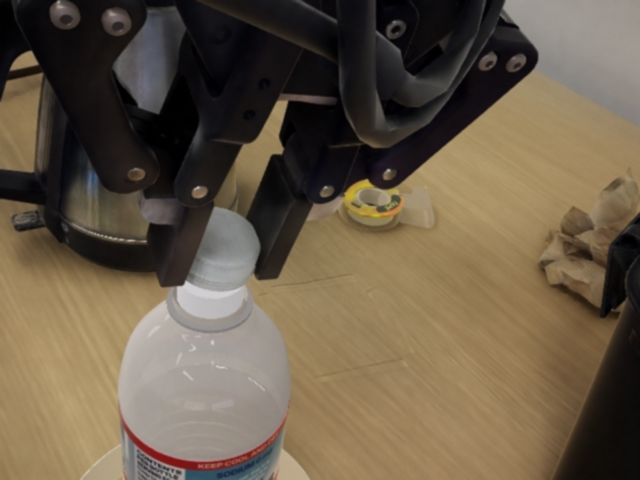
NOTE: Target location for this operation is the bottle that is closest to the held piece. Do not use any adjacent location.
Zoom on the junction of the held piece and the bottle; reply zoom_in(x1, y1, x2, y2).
zoom_in(160, 190, 290, 320)
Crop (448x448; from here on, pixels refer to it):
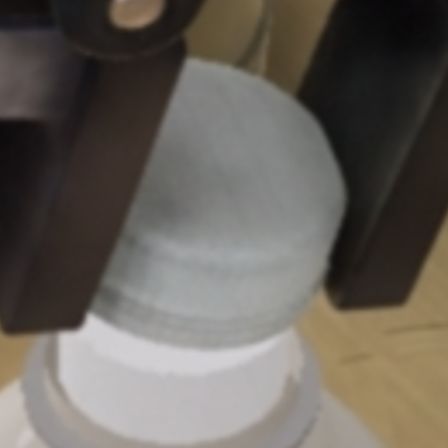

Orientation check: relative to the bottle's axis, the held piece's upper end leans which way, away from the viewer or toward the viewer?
toward

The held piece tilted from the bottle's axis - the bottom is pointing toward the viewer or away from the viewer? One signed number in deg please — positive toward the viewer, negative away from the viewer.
-5.1

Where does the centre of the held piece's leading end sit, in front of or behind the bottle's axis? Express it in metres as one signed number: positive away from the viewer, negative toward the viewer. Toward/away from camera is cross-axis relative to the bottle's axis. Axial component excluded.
0.000

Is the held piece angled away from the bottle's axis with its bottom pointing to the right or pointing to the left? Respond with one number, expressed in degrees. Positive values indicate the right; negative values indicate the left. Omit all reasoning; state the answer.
-11.3

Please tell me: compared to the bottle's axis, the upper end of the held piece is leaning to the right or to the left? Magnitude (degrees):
right, 11.3°
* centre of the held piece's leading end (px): (179, 239)
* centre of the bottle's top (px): (177, 295)
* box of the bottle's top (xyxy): [60, 222, 293, 374]
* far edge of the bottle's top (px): (181, 221)
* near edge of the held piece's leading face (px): (171, 348)
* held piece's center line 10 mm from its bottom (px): (204, 163)
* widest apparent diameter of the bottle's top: 234 px
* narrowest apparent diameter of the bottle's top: 151 px
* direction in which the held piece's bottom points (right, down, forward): [-0.33, 0.70, 0.63]
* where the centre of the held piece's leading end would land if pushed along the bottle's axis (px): (176, 295)
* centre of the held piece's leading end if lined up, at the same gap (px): (180, 239)
